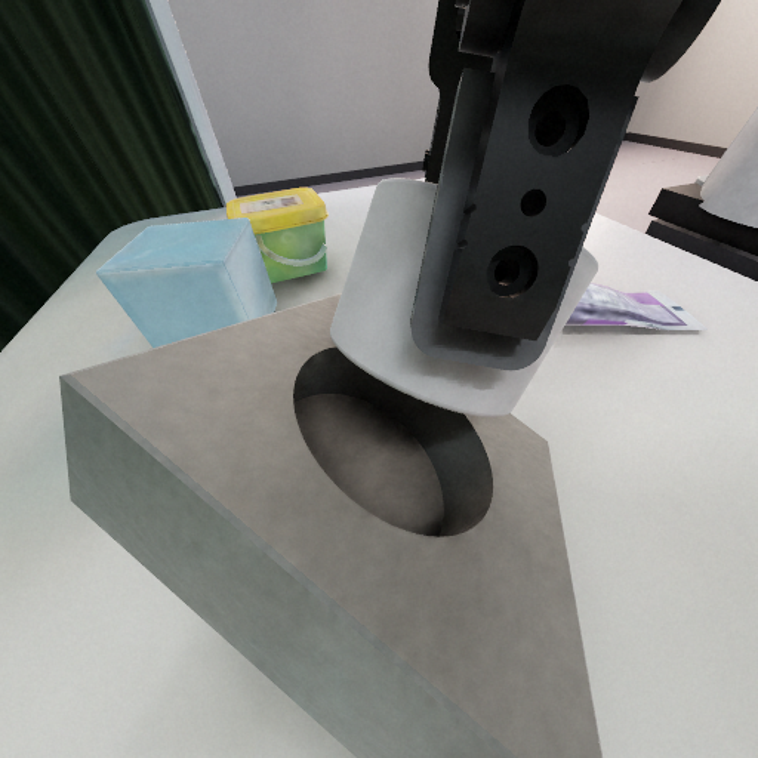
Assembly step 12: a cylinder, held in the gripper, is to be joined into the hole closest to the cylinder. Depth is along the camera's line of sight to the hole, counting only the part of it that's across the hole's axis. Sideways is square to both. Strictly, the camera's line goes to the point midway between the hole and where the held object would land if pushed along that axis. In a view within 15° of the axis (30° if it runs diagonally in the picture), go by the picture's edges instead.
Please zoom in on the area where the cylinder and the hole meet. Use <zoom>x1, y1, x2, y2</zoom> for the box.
<zoom>110, 150, 540, 580</zoom>
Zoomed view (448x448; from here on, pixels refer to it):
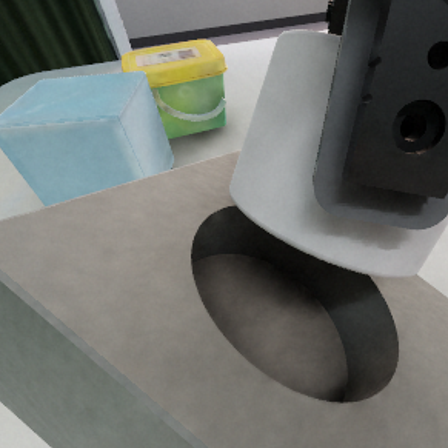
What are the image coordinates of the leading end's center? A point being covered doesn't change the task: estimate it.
(322, 223)
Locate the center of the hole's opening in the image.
(304, 281)
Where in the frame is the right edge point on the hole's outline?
(398, 359)
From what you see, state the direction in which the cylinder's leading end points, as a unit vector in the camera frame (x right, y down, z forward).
[-0.36, 0.87, 0.35]
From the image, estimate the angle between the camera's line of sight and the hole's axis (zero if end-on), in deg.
55°
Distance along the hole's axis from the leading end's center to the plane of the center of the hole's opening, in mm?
9.9 mm
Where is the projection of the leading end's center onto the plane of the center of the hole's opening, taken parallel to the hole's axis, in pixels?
(303, 248)
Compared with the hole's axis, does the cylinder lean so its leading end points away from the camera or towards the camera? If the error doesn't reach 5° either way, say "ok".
Towards
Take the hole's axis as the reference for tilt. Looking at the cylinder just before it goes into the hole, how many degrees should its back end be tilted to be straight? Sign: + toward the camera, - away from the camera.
+9°
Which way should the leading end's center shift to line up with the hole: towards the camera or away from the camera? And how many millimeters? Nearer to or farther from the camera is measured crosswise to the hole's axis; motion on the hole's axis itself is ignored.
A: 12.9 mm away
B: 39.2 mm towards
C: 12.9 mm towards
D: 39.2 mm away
C
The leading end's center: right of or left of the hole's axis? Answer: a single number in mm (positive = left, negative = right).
5.9
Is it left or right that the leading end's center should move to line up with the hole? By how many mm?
Right, 5.9 mm
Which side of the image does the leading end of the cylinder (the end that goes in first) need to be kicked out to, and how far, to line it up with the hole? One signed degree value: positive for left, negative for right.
13°
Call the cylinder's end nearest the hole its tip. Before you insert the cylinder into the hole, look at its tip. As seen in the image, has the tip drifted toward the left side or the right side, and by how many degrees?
The right side, 13 degrees
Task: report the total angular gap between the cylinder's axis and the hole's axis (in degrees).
16°
